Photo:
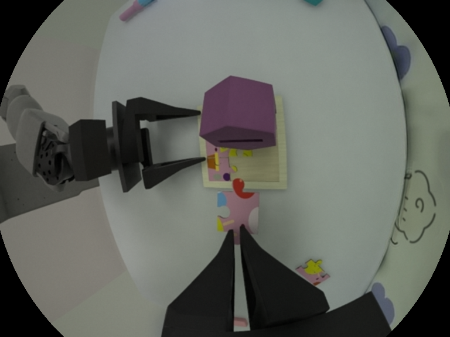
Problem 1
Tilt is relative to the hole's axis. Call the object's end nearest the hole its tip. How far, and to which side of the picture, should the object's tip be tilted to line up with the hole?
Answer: 3.8° to the right
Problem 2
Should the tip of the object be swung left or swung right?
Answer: It should be swung right.
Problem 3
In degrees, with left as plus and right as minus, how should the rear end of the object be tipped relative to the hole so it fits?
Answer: +3.8°
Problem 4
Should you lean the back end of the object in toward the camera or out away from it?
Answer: toward
